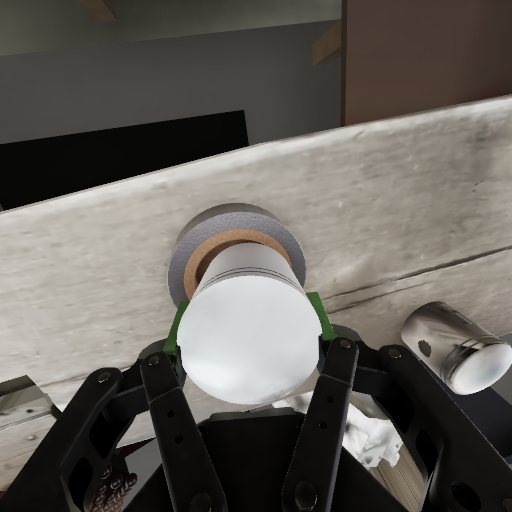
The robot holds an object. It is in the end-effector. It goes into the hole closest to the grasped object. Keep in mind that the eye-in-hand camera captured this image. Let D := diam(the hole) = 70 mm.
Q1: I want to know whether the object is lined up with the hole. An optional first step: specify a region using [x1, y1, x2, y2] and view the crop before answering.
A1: [140, 170, 400, 430]
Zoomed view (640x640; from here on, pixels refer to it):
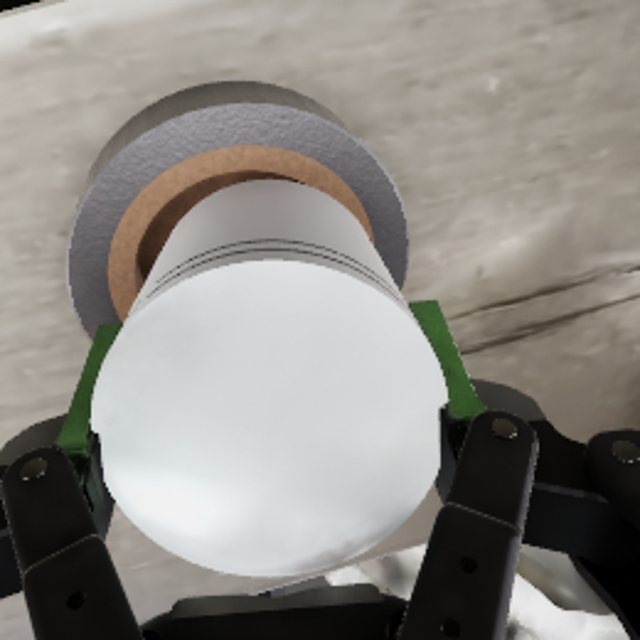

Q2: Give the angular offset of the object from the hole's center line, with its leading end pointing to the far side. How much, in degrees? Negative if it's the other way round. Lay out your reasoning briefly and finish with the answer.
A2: Leading end at (269, 288)
50 mm back along its center line: (270, 368)
If it were straight, that would be at (301, 399)
The difference has a component of 33.7 px to the near side
At about 3.33 px/mm, that's 33.7 / 3.33 = 10.1 mm
Its rear end leans asin(10.1 / 50) = 12° that way, so its leading end points to the far side
Answer: 12

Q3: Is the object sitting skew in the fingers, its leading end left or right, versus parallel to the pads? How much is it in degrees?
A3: 0°

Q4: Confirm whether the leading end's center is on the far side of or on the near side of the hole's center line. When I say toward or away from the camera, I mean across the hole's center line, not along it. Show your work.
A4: Leading end at (269, 288), hole at (246, 272)
Gap along the axis ≈ 9.9 mm
Pushed straight in, it lands at (264, 272)
Its miss has a component of 4.8 px to the far side
Scale that way ≈ 2.66 px/mm
Offset = 4.8 / 2.66 = 1.8 mm
Answer: far side

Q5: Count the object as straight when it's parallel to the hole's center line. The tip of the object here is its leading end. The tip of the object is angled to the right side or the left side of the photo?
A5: It is angled to the right side.

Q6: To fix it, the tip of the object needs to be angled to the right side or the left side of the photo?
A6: It needs to be angled to the left side.

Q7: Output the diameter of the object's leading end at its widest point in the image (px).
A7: 223 px

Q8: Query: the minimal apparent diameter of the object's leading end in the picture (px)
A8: 208 px

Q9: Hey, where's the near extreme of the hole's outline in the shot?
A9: (219, 174)

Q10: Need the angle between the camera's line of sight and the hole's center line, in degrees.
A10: 31°

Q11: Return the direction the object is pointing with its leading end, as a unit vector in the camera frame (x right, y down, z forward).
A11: [-0.03, -0.25, 0.97]

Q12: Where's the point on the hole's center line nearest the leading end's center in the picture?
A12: (250, 288)
